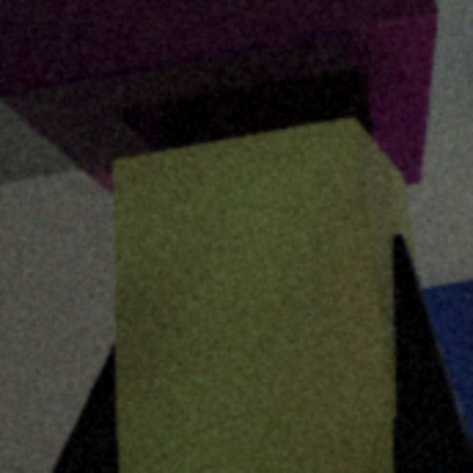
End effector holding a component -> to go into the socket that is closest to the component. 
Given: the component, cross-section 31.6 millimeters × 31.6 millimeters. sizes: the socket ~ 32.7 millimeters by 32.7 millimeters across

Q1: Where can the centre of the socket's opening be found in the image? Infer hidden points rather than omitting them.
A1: (256, 124)

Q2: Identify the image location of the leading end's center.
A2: (268, 167)

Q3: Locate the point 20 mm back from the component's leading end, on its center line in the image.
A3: (282, 324)

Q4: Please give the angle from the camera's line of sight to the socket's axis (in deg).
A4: 73

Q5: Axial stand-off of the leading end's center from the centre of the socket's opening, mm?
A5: 7.0 mm

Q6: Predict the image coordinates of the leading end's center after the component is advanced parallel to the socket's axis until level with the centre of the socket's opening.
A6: (261, 118)

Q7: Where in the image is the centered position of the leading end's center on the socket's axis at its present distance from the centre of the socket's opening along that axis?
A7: (263, 173)

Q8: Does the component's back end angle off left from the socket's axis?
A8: yes

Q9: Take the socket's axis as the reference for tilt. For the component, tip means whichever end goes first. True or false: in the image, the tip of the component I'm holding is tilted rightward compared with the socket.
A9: True

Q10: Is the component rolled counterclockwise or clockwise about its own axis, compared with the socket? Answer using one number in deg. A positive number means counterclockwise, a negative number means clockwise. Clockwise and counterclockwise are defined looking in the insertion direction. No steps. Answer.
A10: +11

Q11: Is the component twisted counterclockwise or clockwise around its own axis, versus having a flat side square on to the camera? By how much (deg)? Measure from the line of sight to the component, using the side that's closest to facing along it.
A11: 16 degrees counterclockwise
